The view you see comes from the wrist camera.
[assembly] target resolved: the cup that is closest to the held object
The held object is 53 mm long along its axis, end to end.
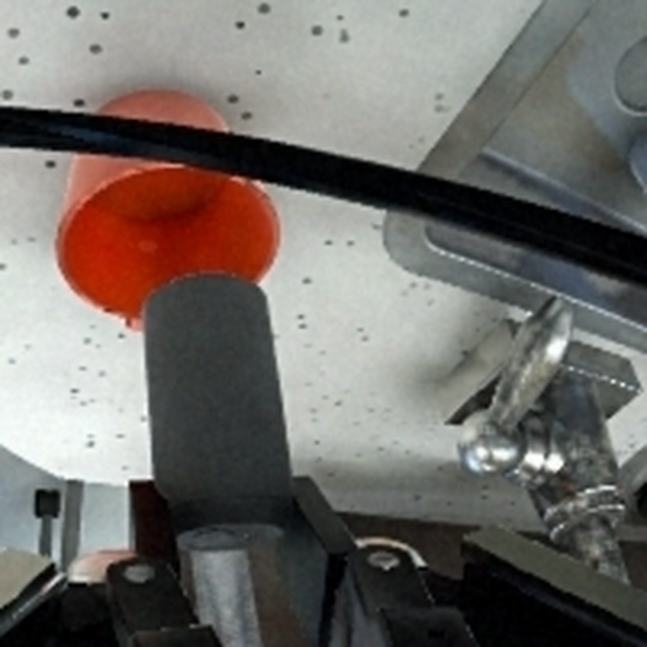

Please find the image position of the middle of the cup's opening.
[169, 250]

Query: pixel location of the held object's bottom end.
[203, 301]

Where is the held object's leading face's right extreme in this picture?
[265, 294]

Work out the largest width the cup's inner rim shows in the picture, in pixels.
210 px

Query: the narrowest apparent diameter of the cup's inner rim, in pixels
149 px

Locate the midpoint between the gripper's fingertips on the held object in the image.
[219, 511]

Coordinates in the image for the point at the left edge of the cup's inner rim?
[65, 267]

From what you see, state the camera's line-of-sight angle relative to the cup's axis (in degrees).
45°

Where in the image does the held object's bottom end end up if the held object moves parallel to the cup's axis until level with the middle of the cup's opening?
[187, 213]

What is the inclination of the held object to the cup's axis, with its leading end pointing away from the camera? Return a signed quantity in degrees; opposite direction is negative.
-10

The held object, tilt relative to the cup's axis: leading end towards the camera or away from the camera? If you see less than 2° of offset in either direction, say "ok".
Towards

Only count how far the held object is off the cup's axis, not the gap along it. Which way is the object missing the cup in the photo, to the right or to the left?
It's missing it to the right.

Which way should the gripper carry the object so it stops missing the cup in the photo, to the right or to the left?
It should carry it to the left.

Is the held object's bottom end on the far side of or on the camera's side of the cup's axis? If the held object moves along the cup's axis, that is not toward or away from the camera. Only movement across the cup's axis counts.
Camera's side

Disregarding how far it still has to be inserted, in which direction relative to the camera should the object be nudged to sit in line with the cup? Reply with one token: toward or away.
away
